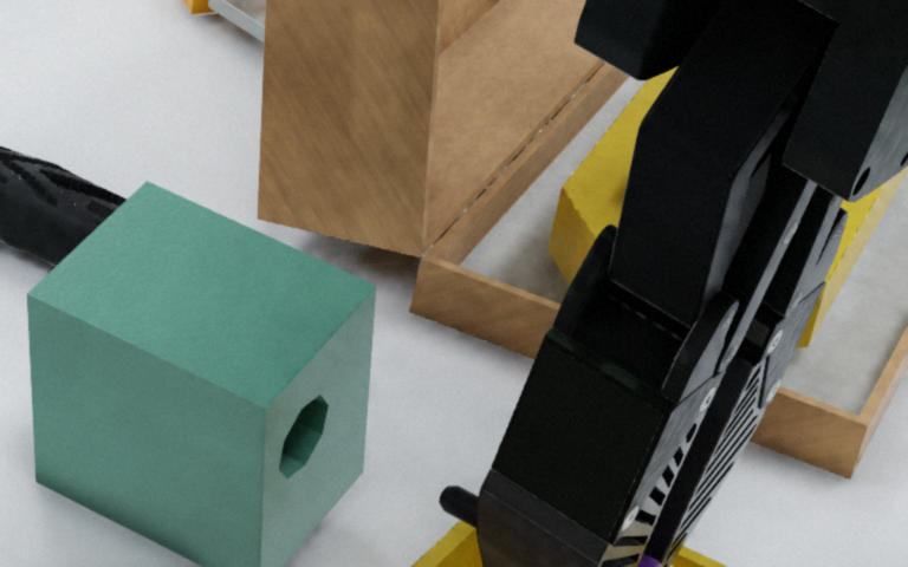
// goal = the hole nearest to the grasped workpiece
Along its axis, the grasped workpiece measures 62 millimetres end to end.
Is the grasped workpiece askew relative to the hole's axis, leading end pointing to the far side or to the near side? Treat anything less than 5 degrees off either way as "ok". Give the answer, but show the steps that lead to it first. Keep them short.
Leading end at [443, 494]
10 mm back along its center line: [484, 516]
If it were straight, that would be at [486, 515]
The difference has a component of 0.5 px to the near side
At about 1.39 px/mm, that's 0.5 / 1.39 = 0.4 mm
Its back end leans asin(0.4 / 10) = 2° that way, so its leading end points to the far side
Answer: ok
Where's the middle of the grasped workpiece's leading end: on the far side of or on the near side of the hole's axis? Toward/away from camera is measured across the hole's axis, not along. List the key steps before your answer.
Leading end at [443, 494], hole at [303, 437]
Gap along the axis ≈ 32.1 mm
Pushed straight in, it lands at [310, 430]
Its miss has a component of 2.8 px to the far side
Scale that way ≈ 1.69 px/mm
Offset = 2.8 / 1.69 = 1.7 mm
Answer: far side
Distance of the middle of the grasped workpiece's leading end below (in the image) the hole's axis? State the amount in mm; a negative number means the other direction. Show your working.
Leading end at [443, 494], hole at [303, 437]
Gap along the axis ≈ 32.1 mm
Pushed straight in, it lands at [310, 430]
Its miss has a component of 8.5 px toward the top of the picture
Scale that way ≈ 4.85 px/mm
Offset = 8.5 / 4.85 = 1.8 mm
Answer: -1.8
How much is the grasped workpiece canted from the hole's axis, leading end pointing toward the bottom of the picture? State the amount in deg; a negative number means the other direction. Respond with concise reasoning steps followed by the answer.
Leading end at [443, 494]
10 mm back along its center line: [484, 516]
If it were straight, that would be at [486, 515]
The difference has a component of 2.1 px toward the bottom of the picture
At about 4.96 px/mm, that's 2.1 / 4.96 = 0.4 mm
Its back end leans asin(0.4 / 10) = 2° that way, so its leading end points toward the top of the picture
Answer: -2
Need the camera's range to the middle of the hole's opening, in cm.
57.0 cm
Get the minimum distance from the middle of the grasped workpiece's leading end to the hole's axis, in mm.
2.4
